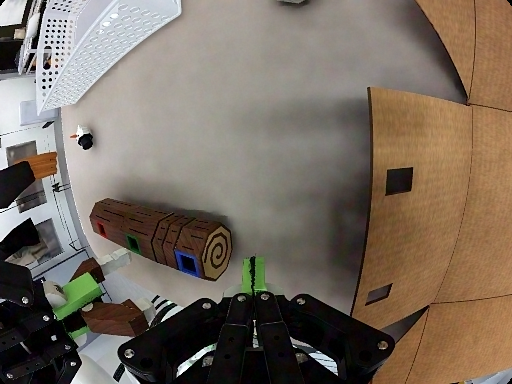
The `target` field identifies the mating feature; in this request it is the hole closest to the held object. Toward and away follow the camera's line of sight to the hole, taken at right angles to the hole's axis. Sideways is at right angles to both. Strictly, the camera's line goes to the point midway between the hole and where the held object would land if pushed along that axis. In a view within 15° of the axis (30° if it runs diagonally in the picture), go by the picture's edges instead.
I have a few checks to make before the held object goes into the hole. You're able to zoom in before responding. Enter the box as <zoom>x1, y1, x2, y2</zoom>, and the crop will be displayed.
<zoom>70, 190, 170, 290</zoom>
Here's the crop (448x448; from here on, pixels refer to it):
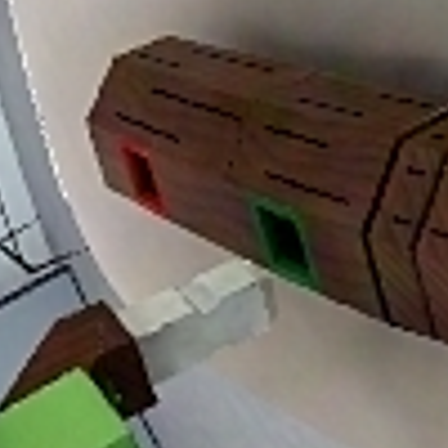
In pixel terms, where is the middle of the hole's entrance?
[283, 243]
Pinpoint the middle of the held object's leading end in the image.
[266, 287]
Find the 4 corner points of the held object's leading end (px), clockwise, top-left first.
[250, 258], [272, 276], [282, 316], [260, 297]
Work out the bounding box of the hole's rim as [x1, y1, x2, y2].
[258, 207, 310, 279]
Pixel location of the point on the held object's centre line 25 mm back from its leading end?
[167, 333]
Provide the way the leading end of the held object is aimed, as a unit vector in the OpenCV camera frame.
[0.52, -0.24, 0.82]
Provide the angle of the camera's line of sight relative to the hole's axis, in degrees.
64
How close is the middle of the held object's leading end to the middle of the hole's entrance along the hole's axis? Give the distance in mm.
10.4 mm
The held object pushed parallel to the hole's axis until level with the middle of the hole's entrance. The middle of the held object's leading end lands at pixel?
[301, 265]
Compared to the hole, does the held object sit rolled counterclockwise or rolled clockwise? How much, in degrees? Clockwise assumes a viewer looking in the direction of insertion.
Hard to tell from this view: somewhere between 25 degrees clockwise and 11 degrees counterclockwise. A closer look or another angle would help.
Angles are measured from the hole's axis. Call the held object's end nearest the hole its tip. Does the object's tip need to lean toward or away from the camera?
It needs to lean away from the camera.
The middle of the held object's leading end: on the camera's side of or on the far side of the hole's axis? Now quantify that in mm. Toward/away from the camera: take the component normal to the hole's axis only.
Can't tell exactly from this view: somewhere between 5.0 mm to the camera's side and 5.0 mm to the far side. I'd look again from closer, or from another side.
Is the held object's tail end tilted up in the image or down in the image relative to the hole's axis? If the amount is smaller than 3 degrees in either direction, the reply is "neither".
up
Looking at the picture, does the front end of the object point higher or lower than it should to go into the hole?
lower
